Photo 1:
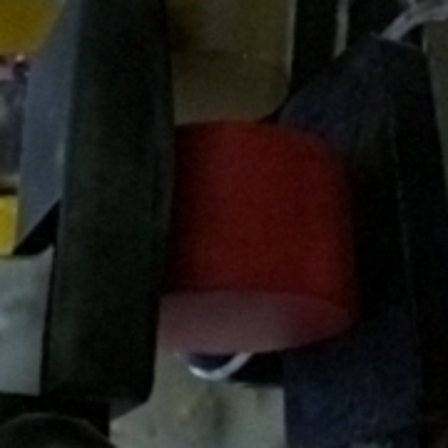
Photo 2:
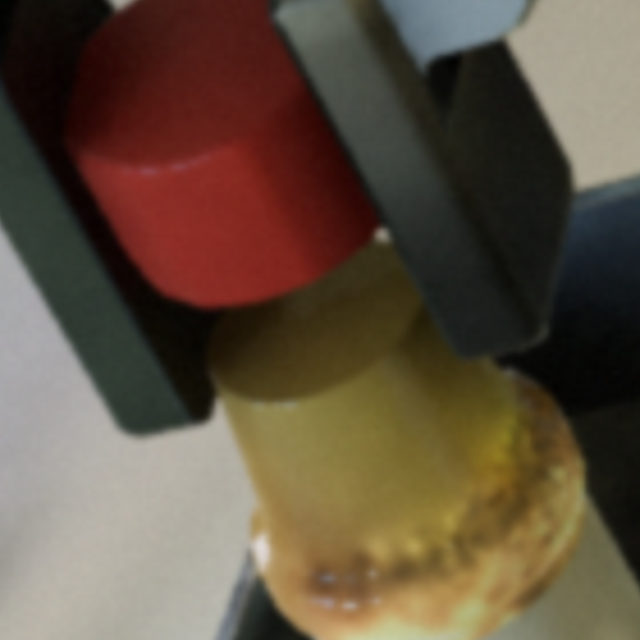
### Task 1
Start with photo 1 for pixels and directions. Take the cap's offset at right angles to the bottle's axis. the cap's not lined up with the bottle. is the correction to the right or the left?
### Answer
to the left
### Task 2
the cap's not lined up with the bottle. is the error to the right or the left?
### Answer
to the right
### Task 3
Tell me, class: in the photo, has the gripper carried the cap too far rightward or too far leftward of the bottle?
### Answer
It has carried it too far rightward.
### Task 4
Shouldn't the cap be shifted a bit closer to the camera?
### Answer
No
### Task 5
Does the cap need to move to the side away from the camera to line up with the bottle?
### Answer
Yes
